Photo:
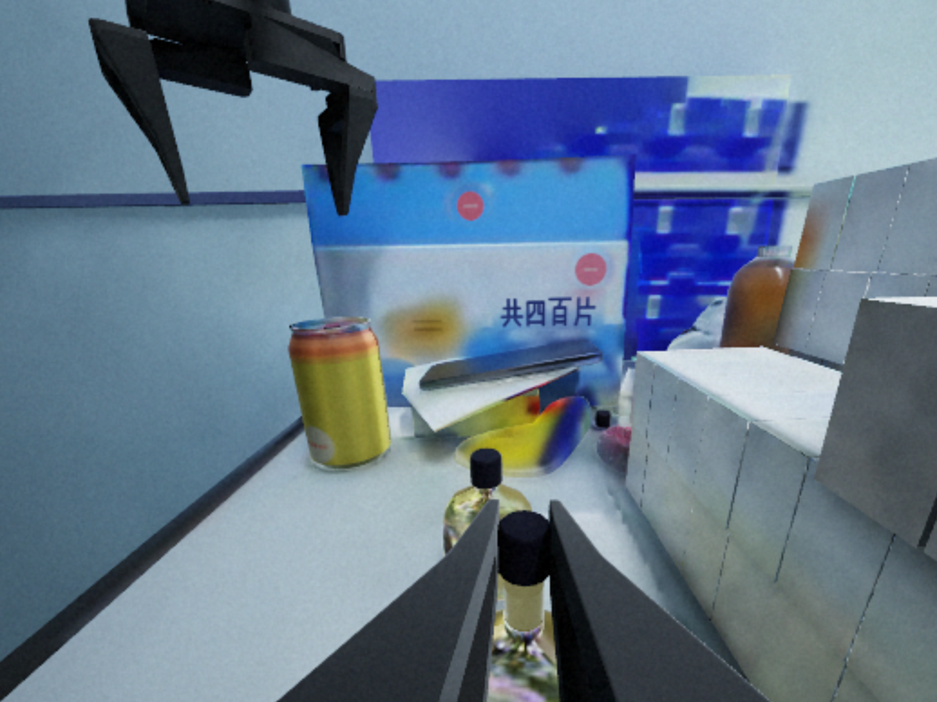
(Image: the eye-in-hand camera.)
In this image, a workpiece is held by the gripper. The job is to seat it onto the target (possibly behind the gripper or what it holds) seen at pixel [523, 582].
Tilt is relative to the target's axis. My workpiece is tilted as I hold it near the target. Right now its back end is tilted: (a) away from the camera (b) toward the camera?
a
